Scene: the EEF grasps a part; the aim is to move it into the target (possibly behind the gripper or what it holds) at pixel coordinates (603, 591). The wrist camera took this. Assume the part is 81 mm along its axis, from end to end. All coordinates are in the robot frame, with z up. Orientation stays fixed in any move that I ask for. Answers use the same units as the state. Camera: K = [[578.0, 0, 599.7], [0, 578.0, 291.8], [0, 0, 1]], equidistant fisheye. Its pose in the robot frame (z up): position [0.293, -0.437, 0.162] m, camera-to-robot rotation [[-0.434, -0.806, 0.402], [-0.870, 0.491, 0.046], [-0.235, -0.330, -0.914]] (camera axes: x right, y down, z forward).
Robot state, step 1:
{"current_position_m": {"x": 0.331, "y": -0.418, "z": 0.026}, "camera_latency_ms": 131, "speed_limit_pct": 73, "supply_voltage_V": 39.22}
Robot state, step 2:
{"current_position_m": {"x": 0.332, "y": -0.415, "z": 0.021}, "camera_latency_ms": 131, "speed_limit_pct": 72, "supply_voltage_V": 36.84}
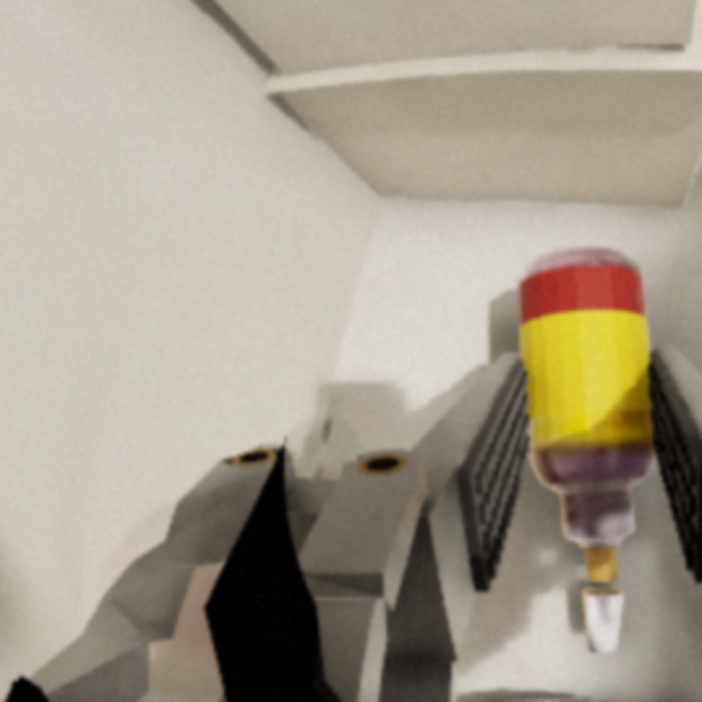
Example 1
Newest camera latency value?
131 ms
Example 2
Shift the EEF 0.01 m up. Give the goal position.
{"x": 0.332, "y": -0.415, "z": 0.031}
